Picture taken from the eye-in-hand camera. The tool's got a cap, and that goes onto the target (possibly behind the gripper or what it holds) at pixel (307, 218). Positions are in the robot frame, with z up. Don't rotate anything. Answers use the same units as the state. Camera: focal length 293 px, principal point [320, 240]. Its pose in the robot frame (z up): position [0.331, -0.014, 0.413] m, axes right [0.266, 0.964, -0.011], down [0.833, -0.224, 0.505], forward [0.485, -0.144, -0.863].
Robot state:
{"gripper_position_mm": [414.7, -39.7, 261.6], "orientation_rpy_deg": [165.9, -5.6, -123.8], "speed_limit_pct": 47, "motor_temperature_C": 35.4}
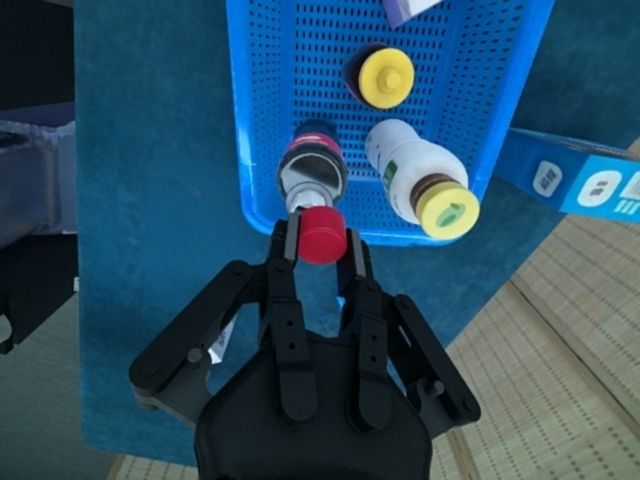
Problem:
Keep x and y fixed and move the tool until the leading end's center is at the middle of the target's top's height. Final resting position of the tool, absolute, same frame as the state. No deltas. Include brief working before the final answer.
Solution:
Now at [414.7, -39.7, 261.6]
Move by [0.0, 0.0, -9.8]
x: 414.7 + 0.0 = 414.7
y: -39.7 + 0.0 = -39.7
z: 261.6 - 9.8 = 251.8
Answer: [414.7, -39.7, 251.8]
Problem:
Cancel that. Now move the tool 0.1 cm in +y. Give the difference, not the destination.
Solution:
[0.0, 1.0, 0.0]
